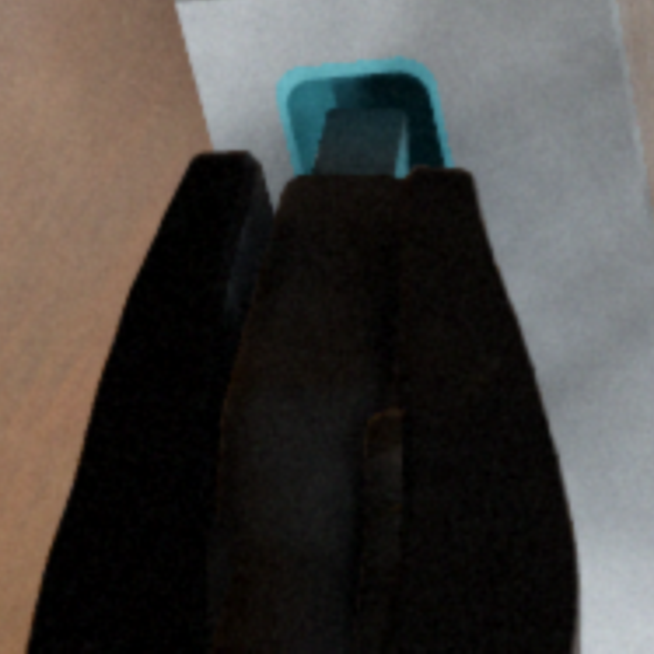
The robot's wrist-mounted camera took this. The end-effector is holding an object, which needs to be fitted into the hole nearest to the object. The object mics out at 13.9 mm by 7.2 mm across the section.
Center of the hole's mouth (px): (377, 186)
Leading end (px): (368, 208)
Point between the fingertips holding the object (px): (337, 215)
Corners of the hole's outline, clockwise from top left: (280, 82), (424, 68), (471, 286), (332, 297)
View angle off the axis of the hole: 36.1°
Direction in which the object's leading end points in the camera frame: [0.12, -0.28, 0.95]
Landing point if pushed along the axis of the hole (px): (373, 184)

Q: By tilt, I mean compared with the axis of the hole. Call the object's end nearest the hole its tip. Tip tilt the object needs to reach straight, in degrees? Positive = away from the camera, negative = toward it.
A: -11.2°

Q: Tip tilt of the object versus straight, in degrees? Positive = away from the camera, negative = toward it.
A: +11.2°

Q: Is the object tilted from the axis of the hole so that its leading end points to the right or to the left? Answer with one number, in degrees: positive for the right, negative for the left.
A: -0.1

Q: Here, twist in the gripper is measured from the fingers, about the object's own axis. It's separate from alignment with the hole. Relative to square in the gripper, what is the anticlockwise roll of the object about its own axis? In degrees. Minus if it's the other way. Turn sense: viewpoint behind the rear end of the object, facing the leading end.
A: +1.1

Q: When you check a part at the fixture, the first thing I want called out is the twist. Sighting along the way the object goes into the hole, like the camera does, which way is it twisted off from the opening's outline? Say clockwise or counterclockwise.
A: clockwise

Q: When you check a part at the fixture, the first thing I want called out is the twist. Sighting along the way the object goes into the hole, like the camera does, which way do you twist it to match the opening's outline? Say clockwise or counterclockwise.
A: counterclockwise
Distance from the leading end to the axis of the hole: 0.2 mm
